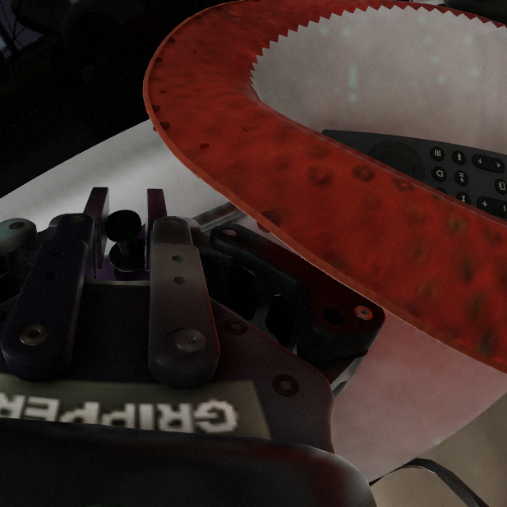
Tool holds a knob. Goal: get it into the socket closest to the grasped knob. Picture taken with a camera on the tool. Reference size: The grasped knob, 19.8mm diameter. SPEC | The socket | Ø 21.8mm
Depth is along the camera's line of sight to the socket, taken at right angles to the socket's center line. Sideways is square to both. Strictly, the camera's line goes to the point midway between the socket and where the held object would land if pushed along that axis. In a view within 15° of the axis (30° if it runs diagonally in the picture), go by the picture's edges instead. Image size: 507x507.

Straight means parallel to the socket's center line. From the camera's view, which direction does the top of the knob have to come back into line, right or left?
Left
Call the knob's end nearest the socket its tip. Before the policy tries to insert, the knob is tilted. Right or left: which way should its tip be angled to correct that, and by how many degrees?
Right, 15.5 degrees
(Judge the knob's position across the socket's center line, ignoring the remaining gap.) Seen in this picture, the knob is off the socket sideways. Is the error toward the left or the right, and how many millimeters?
Toward the right, 1 mm
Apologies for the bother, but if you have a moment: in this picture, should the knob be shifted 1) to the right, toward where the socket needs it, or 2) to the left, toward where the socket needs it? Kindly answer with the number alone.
2
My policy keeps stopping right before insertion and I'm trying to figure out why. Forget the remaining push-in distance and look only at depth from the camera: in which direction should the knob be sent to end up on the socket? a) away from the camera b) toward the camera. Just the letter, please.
b
